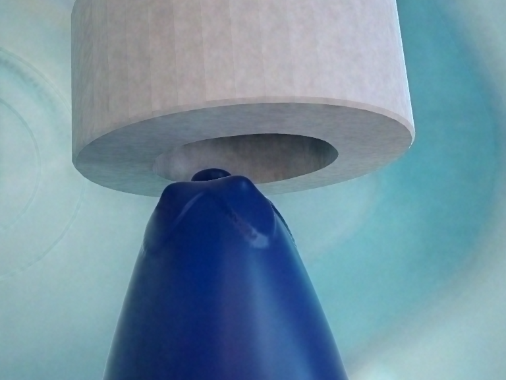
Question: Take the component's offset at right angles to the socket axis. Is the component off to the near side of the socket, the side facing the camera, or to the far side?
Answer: far

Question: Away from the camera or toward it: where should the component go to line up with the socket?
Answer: Toward it

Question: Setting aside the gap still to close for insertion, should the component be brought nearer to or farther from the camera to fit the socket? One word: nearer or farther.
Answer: nearer

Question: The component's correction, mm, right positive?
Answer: 5.5 mm

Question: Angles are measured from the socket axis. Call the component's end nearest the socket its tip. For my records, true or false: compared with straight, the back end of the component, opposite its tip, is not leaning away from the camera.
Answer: True

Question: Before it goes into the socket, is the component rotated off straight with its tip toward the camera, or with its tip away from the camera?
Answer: It's rotated with its tip away from the camera.
